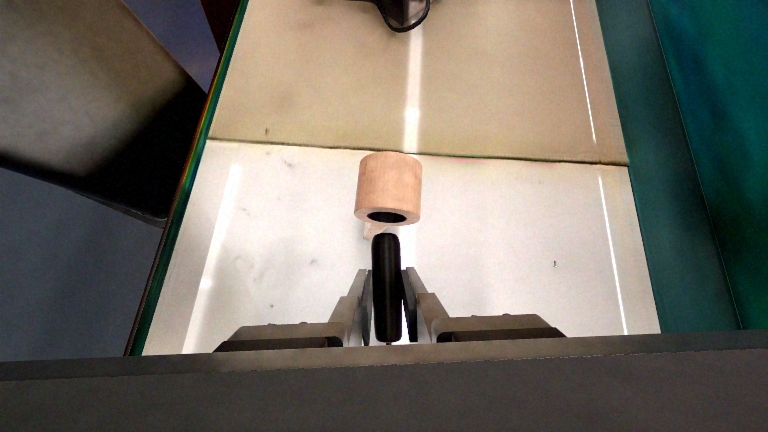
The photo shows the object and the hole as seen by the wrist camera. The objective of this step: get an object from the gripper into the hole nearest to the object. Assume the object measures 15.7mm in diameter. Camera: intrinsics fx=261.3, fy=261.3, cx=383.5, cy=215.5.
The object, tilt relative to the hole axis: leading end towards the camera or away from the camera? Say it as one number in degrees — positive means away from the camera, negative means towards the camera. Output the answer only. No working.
-1
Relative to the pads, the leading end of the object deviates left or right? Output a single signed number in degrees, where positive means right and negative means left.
1
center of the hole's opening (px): (386, 217)
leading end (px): (385, 234)
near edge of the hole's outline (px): (387, 212)
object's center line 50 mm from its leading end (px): (388, 333)
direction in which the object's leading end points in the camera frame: [-0.03, -0.96, 0.27]
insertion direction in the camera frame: [0.08, -0.96, 0.28]
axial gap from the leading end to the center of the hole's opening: 9.4 mm
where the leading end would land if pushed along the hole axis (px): (386, 217)
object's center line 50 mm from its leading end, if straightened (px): (377, 333)
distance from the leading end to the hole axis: 0.1 mm
